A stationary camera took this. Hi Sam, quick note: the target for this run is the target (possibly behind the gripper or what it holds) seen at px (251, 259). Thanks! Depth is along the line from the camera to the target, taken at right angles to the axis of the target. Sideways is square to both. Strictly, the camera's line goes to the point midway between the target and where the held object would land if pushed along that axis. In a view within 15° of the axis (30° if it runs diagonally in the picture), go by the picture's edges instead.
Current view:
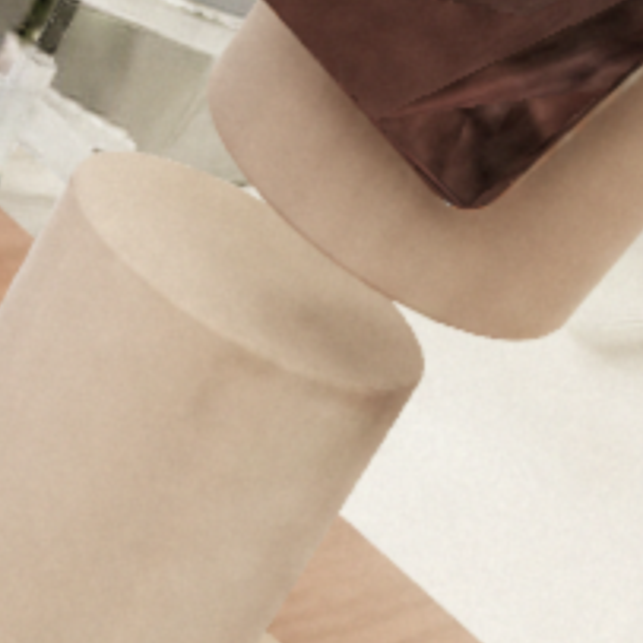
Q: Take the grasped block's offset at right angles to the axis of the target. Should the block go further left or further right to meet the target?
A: left

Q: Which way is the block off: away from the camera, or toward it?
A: toward

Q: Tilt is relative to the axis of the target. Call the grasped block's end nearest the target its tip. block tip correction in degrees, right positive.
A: 5

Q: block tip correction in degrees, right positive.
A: 5

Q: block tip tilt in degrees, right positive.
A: -5

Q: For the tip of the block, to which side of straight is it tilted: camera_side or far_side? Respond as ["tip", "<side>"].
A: ["tip", "far_side"]
